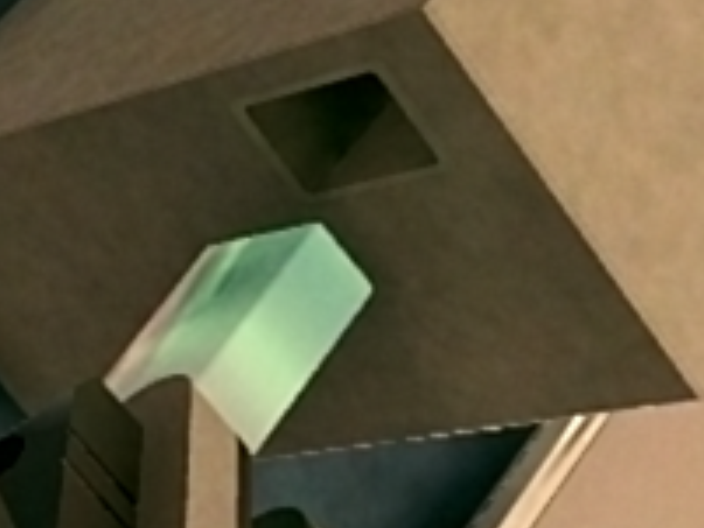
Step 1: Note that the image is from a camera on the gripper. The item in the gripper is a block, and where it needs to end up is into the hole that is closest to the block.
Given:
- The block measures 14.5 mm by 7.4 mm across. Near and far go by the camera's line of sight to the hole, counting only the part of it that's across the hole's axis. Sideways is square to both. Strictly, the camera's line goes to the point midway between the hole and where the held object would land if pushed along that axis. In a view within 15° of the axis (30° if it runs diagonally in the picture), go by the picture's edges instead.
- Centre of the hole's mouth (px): (340, 134)
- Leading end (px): (290, 265)
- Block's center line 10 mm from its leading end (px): (223, 354)
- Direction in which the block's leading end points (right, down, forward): [0.48, -0.67, 0.56]
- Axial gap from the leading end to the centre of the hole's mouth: 6 mm
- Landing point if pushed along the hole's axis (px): (328, 220)
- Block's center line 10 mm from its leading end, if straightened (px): (220, 349)
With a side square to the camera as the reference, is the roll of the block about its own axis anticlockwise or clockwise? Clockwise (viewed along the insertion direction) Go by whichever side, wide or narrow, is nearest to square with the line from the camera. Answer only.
Clockwise
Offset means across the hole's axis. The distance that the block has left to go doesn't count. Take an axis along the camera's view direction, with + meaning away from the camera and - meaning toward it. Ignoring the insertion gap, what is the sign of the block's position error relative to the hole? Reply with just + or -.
+
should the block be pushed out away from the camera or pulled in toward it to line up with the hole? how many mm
pulled in toward the camera, 10 mm
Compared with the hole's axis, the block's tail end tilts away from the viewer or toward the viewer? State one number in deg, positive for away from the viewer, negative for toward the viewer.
2
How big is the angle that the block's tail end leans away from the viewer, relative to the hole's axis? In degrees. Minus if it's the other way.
2
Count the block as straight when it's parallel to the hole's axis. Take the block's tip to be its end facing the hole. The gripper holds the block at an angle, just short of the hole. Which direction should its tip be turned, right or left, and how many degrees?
Right, 2 degrees
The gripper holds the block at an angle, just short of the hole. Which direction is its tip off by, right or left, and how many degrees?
Left, 2 degrees
